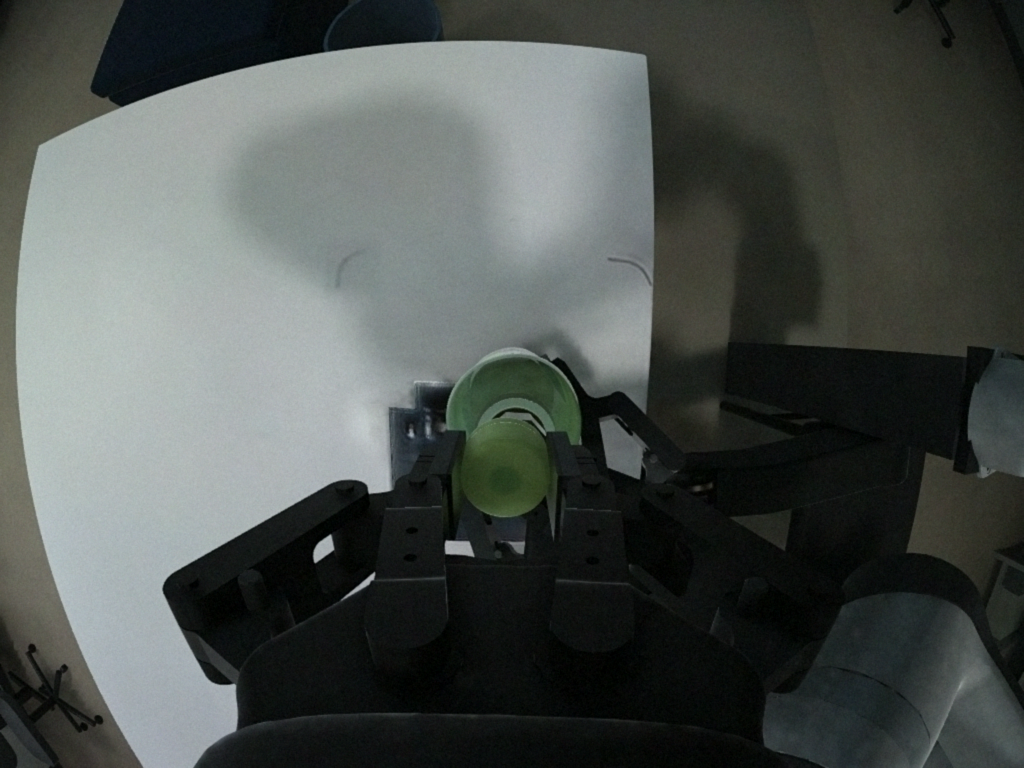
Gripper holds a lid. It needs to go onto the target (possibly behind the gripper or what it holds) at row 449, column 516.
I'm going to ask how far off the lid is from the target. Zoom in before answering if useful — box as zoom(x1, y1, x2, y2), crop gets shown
zoom(450, 370, 600, 520)
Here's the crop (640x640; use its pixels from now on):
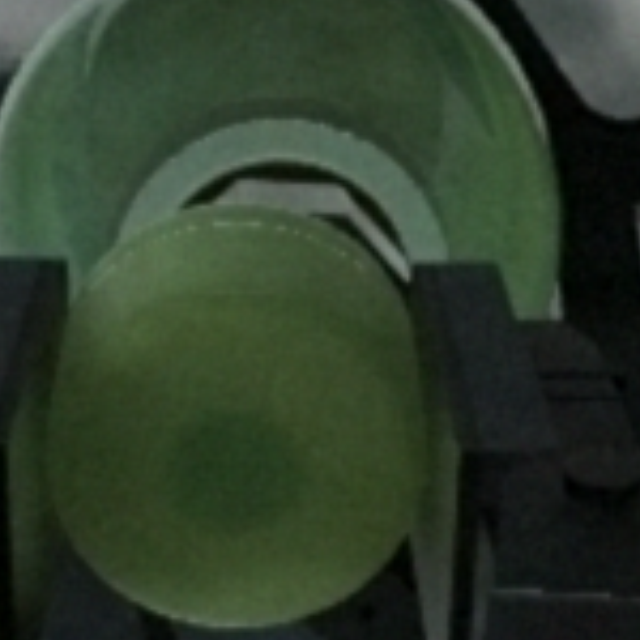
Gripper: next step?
Swing the lid's rear end 10° up in the image, pivoting on its leading end. Shift the lid 0.41 cm right. Then push it straight on.
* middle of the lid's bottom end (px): [238, 368]
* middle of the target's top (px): [285, 338]
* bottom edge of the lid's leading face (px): [239, 522]
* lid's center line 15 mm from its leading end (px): [235, 454]
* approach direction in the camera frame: [-0.02, -0.10, 0.99]
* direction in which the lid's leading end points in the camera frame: [0.00, -0.28, 0.96]
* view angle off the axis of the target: 14°
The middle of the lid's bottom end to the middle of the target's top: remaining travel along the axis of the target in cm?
Hard to tell when looking along the axis: probably 0.20 to 2.00 cm. A side view would settle it.
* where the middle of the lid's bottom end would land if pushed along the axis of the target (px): [238, 341]
